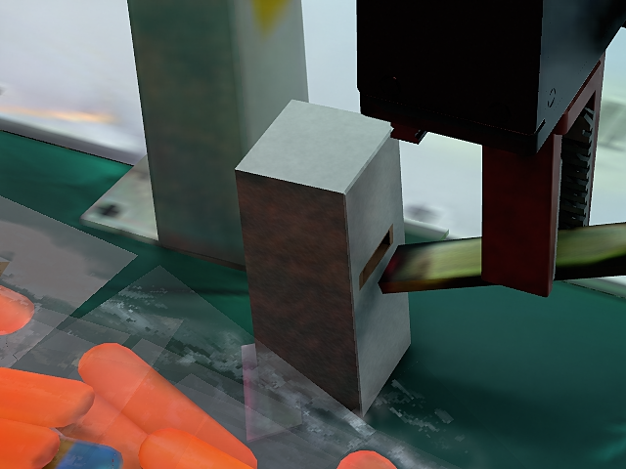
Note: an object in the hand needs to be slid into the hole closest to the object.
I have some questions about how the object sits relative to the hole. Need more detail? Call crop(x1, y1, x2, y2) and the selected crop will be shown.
crop(320, 200, 520, 400)
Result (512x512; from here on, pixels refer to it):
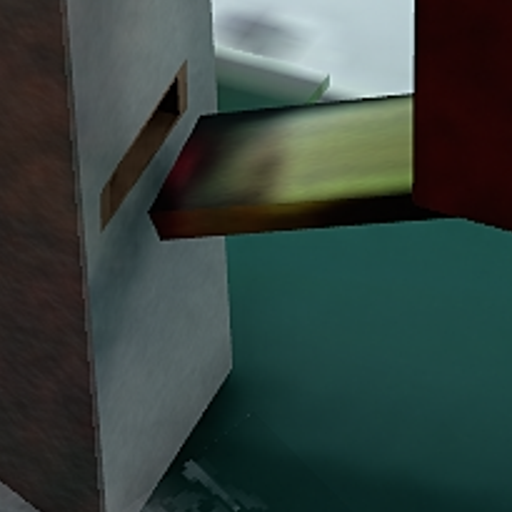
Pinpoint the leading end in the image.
(176, 177)
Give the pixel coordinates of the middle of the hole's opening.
(144, 144)
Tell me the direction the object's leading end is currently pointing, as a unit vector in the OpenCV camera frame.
[-0.82, 0.09, 0.57]
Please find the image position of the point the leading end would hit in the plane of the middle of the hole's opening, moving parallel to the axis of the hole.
(146, 170)
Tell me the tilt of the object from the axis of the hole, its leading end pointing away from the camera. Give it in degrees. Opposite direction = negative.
14
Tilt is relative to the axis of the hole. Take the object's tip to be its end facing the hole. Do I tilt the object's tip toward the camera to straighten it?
Yes.
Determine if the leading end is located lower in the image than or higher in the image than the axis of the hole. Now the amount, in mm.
2.8 mm lower
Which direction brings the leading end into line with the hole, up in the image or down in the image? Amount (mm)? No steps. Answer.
2.8 mm up
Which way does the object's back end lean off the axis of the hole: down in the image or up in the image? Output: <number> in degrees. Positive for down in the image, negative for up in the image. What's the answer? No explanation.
-16
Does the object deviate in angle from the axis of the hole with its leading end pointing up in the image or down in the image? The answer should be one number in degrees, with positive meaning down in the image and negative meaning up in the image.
16
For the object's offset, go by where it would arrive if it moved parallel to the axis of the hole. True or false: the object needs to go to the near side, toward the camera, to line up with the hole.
True
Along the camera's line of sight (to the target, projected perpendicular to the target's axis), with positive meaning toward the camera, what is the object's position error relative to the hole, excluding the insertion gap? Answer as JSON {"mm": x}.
{"mm": -2.7}
